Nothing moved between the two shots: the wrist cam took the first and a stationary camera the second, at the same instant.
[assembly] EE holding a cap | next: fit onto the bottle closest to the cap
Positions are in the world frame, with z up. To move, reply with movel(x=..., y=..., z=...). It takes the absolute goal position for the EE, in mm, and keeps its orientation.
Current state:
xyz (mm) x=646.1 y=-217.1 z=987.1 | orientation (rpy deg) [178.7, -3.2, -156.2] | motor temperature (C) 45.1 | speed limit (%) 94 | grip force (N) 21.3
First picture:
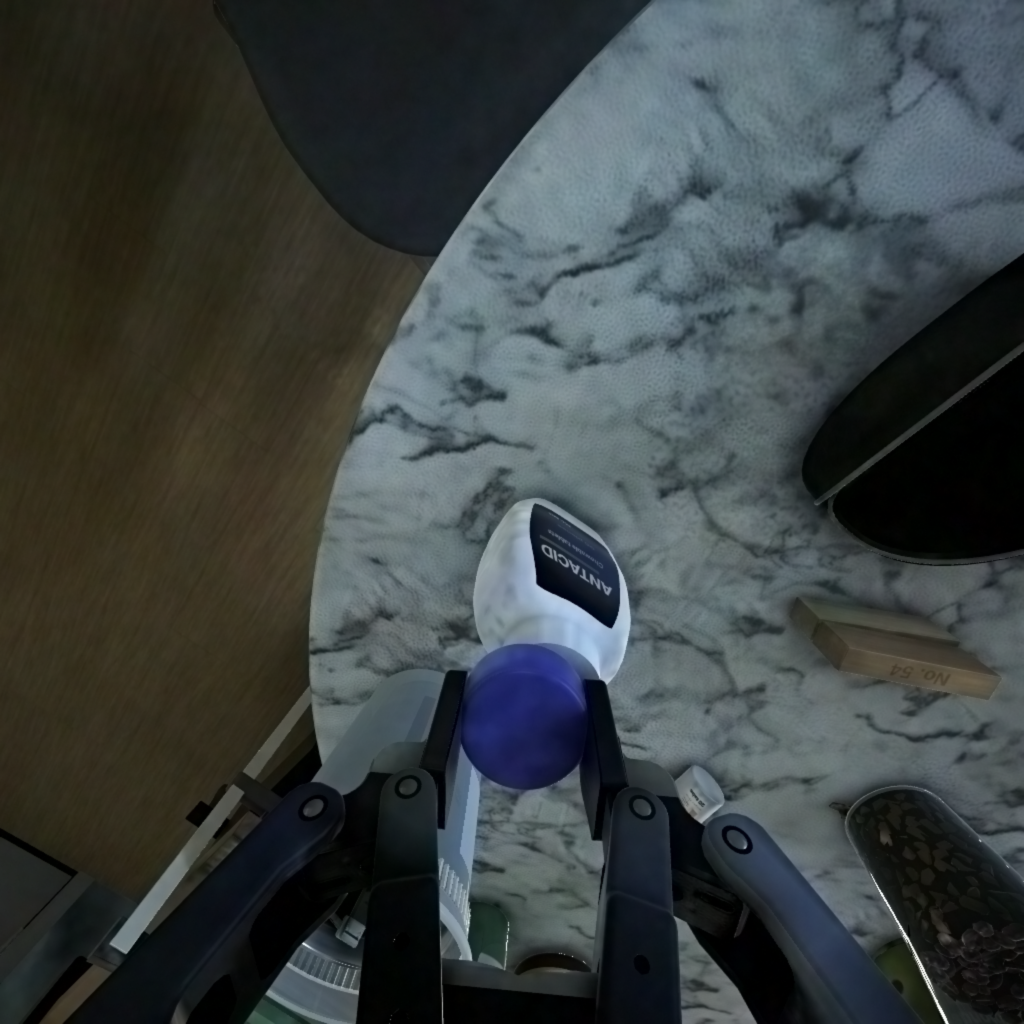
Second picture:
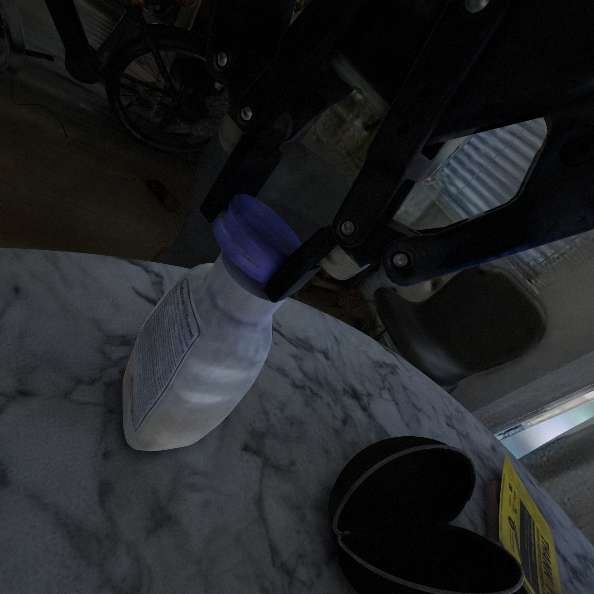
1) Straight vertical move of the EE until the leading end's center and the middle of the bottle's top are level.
movel(x=646.1, y=-217.1, z=982.6)
